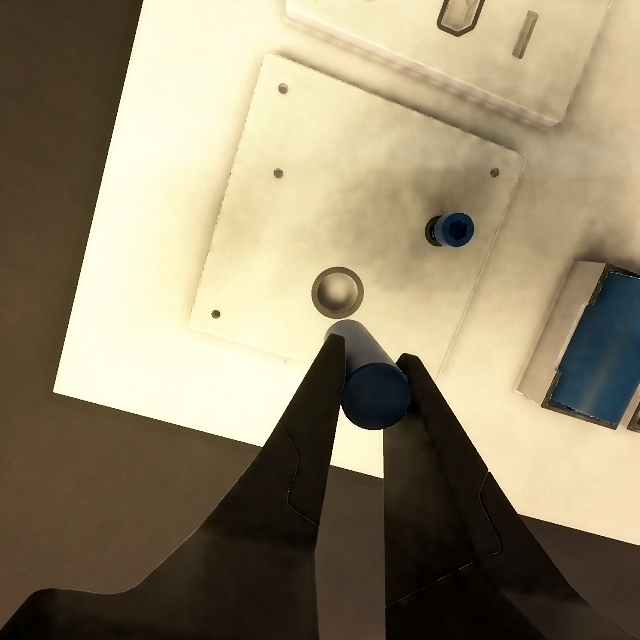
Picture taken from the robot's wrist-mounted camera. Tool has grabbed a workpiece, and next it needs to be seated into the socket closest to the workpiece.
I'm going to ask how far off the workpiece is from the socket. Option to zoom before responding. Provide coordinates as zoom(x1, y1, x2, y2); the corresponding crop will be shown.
zoom(250, 250, 480, 480)
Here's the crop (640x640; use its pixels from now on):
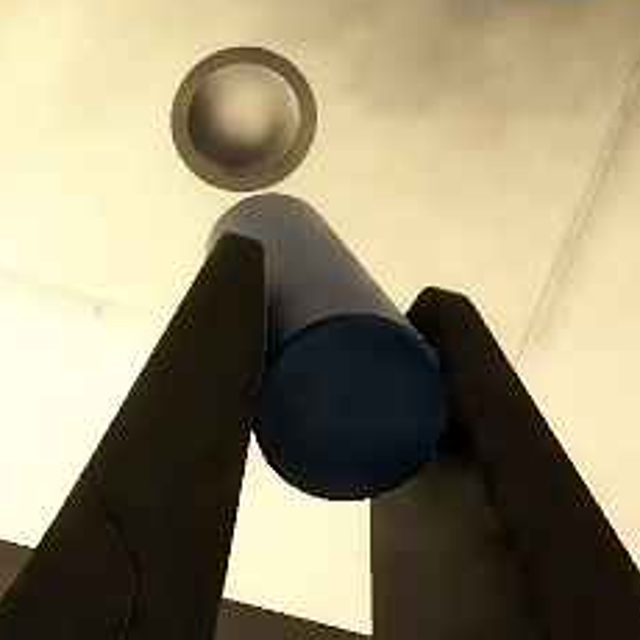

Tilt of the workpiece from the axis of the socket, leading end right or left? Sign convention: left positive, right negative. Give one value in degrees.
-0.8

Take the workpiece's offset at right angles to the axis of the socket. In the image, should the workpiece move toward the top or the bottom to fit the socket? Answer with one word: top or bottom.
top

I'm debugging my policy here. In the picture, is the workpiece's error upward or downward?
Downward
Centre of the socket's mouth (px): [244, 120]
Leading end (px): [269, 256]
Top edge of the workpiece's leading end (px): [270, 191]
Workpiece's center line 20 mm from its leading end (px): [295, 304]
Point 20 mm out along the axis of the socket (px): [263, 142]

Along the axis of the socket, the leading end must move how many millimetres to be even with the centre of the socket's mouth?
Unclear when looking along the axis: about 23 to 41 mm. A look from the side would help.
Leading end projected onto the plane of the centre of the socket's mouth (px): [235, 196]
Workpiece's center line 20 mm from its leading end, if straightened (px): [297, 306]
